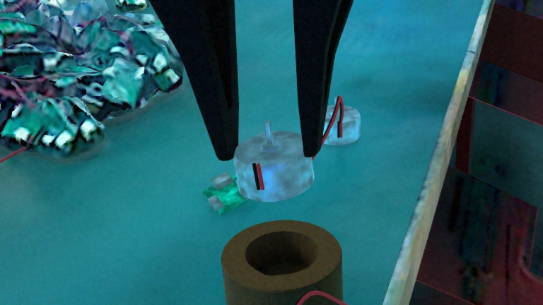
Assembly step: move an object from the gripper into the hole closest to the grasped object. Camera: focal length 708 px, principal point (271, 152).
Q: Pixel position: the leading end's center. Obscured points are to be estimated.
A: (276, 181)

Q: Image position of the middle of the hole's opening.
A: (281, 252)

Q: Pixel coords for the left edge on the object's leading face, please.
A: (238, 186)

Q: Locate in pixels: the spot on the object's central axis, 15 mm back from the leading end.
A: (269, 139)

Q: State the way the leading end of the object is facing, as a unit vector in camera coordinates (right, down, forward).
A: [0.14, 0.87, 0.47]

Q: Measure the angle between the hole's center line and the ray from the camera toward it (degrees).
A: 54

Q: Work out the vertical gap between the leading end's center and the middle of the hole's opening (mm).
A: 28

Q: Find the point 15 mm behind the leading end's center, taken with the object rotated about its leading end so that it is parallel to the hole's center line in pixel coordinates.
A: (273, 138)

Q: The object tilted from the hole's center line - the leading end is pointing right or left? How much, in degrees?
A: 4° right

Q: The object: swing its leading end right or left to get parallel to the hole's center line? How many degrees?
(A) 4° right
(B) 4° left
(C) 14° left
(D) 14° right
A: B
